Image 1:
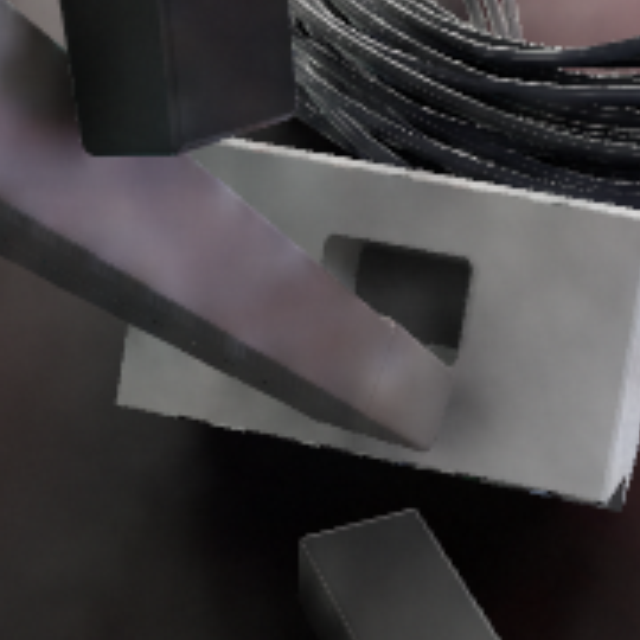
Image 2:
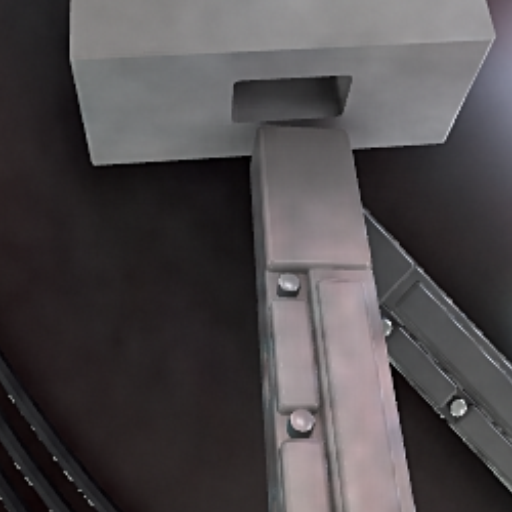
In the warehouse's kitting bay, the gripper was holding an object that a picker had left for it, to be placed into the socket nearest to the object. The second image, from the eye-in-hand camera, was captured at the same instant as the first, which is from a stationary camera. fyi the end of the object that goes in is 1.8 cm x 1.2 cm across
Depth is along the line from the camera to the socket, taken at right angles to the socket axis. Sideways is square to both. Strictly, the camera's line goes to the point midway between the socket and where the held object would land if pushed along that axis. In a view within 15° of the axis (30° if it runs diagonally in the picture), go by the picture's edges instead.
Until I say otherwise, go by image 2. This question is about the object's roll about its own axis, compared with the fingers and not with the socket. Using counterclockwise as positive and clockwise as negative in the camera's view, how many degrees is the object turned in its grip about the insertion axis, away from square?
-12°
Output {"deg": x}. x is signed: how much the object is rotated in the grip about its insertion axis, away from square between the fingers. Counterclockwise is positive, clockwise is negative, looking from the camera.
{"deg": -12}
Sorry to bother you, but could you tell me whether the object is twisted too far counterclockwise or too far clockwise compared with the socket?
Clockwise
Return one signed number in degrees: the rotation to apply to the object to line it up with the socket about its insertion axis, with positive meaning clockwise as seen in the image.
-5
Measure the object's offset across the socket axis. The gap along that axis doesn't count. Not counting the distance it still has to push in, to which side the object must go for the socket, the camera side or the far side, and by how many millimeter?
To the camera side, 13.1 mm.
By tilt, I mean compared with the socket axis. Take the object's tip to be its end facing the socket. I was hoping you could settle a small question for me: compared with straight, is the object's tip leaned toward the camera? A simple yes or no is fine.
No
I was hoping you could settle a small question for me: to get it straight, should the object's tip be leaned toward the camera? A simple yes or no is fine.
Yes
